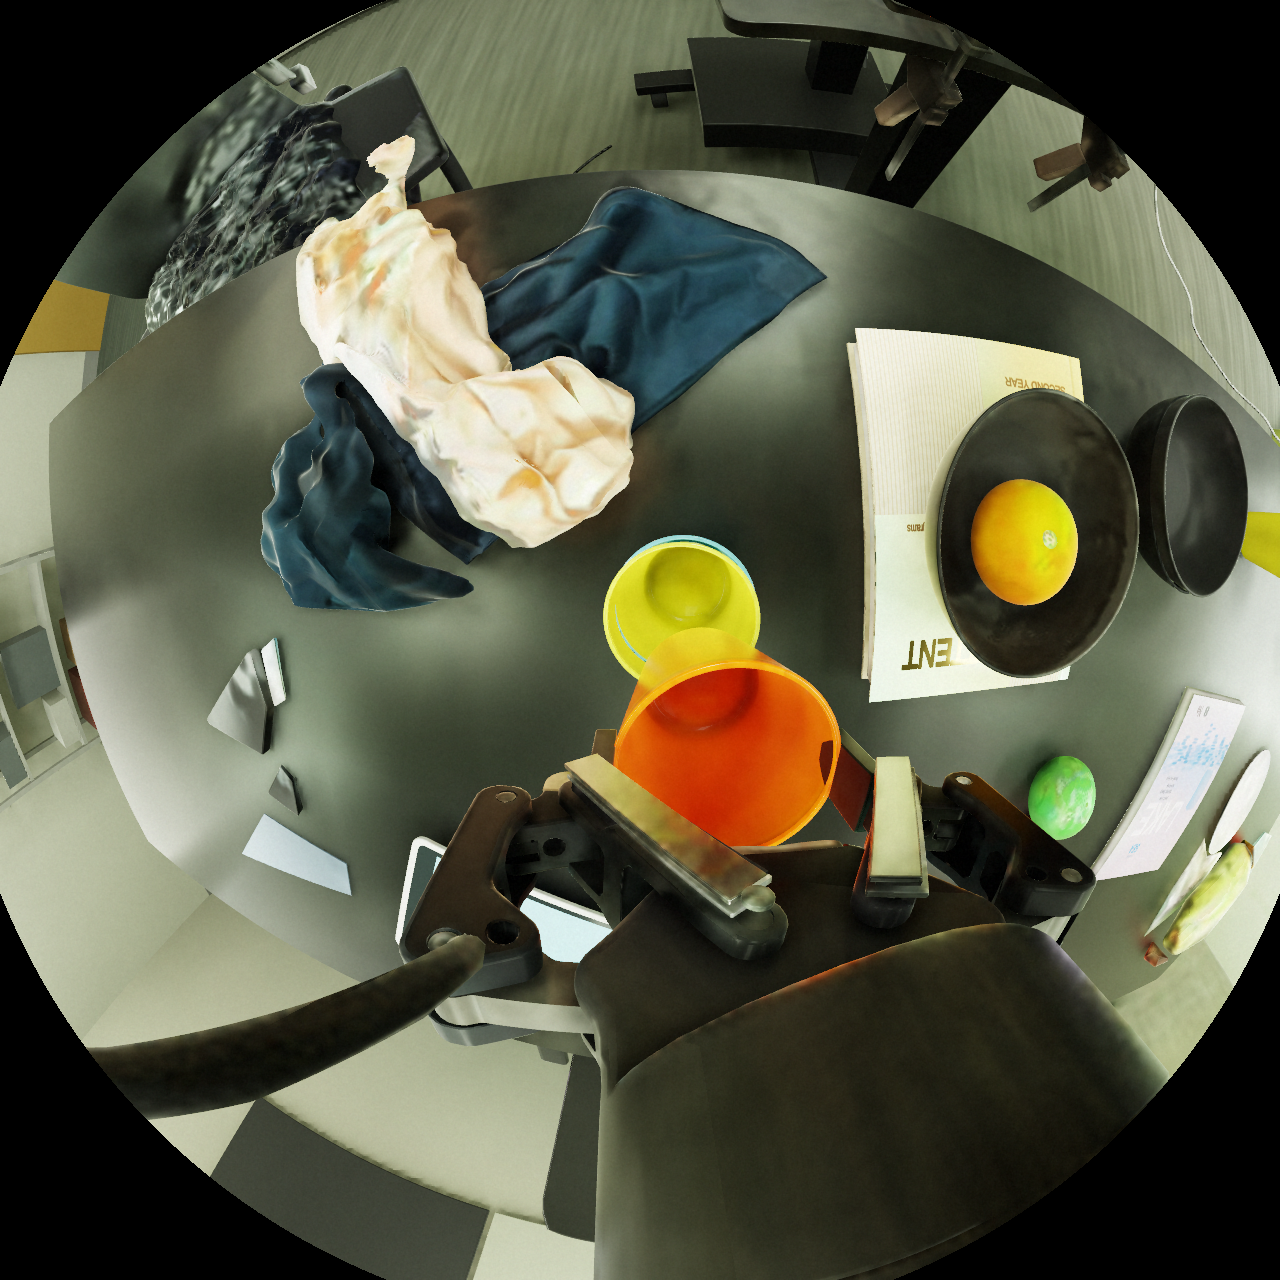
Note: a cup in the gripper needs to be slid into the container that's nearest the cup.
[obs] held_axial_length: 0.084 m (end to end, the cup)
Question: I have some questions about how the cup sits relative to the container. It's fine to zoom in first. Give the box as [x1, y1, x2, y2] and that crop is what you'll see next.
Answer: [490, 520, 840, 870]
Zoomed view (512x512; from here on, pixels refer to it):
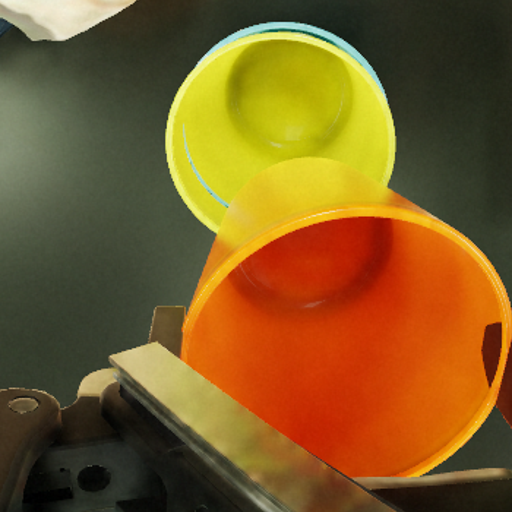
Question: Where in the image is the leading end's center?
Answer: (305, 236)
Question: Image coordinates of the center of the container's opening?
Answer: (279, 148)
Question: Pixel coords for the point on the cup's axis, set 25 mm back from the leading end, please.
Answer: (316, 266)
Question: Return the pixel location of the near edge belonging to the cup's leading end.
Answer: (313, 161)
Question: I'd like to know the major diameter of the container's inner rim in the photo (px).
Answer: 217
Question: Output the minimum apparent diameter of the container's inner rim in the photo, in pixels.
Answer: 207
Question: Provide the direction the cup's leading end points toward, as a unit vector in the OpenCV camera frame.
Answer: [-0.01, -0.28, 0.96]
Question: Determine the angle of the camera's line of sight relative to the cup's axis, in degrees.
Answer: 22
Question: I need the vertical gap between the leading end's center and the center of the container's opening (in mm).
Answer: 11
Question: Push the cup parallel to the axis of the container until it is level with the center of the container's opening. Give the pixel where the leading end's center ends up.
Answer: (306, 223)
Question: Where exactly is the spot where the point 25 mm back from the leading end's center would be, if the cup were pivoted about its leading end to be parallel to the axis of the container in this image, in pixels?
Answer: (303, 271)
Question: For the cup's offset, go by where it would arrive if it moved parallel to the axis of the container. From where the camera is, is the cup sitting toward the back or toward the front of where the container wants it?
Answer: back
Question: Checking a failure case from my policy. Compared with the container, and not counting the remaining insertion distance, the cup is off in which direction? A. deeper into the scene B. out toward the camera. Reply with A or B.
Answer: A
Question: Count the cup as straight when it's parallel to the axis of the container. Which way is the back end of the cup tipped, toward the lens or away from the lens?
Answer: Toward the lens
